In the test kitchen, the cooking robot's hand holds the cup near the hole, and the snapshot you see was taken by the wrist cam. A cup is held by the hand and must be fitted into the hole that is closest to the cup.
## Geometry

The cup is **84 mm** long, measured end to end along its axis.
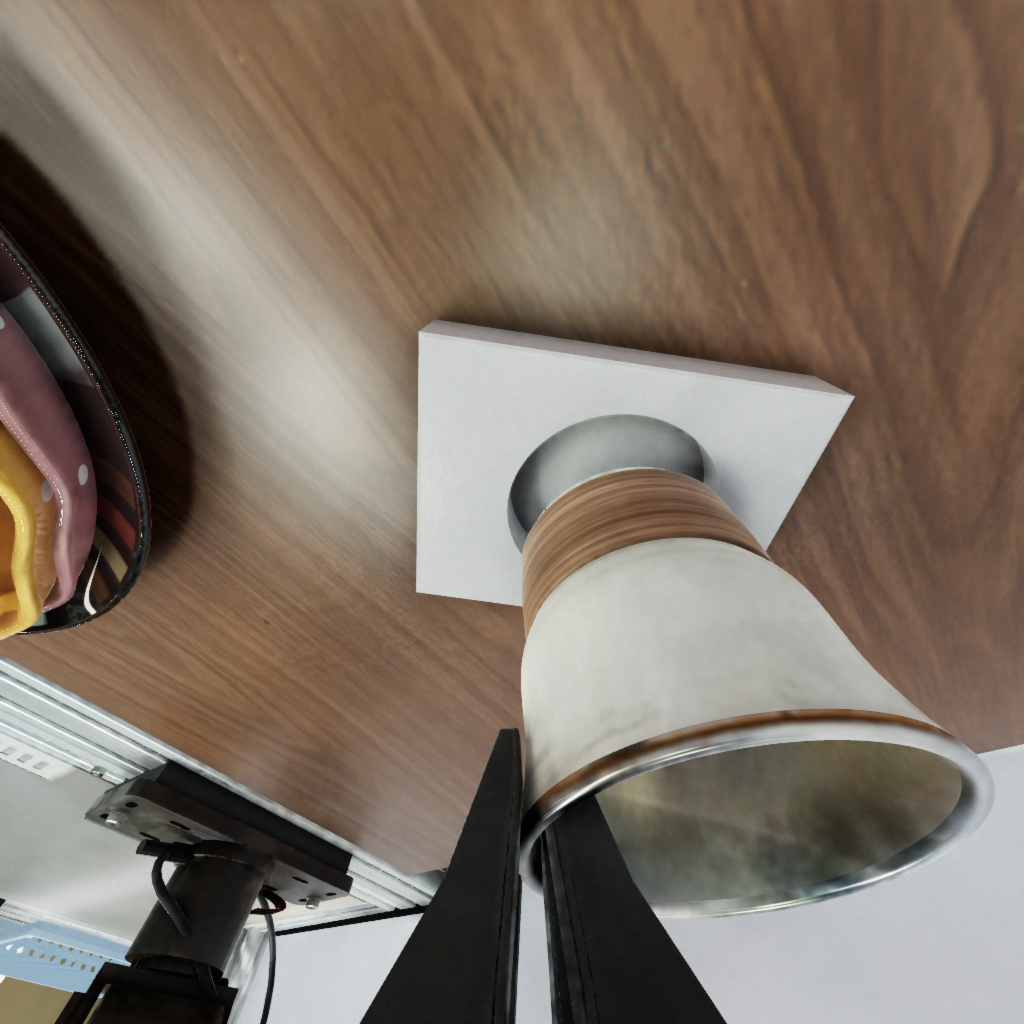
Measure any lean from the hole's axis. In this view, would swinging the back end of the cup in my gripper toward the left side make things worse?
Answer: No
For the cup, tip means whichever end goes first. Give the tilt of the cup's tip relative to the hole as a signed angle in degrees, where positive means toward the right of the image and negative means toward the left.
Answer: -4°
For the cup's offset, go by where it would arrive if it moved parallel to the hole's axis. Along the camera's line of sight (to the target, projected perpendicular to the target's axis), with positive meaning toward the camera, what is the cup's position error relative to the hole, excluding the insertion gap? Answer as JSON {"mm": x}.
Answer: {"mm": -9.0}
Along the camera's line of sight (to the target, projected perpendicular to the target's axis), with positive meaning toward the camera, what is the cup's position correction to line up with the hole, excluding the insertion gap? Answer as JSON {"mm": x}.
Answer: {"mm": 9.0}
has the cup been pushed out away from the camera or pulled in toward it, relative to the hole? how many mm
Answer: pushed out away from the camera, 9.0 mm
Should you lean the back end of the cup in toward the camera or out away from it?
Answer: toward
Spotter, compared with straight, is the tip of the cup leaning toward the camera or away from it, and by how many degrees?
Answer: Toward the camera, 3°
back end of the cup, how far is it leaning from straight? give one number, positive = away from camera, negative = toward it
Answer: +3°
